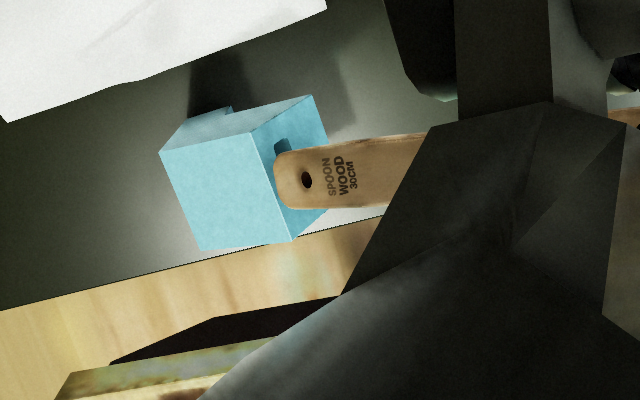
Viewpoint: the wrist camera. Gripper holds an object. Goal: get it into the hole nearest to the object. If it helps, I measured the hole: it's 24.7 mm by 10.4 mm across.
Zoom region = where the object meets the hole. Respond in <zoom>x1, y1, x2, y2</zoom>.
<zoom>160, 0, 460, 300</zoom>
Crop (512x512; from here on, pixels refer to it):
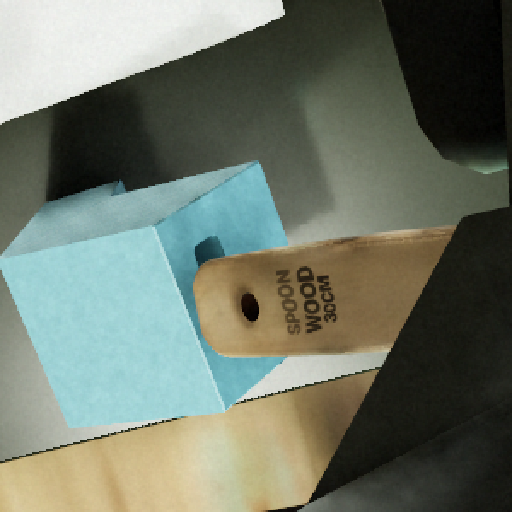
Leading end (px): (207, 308)
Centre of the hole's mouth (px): (223, 289)
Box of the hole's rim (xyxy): [191, 231, 253, 348]
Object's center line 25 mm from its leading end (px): (274, 301)
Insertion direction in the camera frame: [-0.80, 0.11, 0.59]
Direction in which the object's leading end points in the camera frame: [-0.59, 0.03, 0.81]
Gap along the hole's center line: 2.1 mm
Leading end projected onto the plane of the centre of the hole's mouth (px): (200, 309)
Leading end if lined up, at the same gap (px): (230, 288)
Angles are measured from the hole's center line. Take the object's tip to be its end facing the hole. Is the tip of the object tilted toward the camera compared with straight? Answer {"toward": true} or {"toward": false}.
{"toward": false}
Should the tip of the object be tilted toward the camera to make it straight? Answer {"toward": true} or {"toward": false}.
{"toward": true}
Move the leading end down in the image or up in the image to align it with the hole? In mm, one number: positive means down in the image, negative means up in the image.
-3.5
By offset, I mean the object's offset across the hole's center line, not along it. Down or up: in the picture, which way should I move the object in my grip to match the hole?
up
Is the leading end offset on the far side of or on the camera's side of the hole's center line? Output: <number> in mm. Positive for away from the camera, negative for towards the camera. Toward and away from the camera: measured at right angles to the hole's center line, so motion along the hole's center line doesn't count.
-9.3
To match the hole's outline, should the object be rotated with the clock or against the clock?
against
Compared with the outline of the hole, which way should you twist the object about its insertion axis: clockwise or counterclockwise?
Twist it counterclockwise.
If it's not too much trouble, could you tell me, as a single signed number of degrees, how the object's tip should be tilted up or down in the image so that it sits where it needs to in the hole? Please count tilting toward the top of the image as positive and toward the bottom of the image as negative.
-2°
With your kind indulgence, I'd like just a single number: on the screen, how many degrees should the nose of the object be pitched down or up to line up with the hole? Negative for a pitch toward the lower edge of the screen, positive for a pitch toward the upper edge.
-2°
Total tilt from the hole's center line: 18°
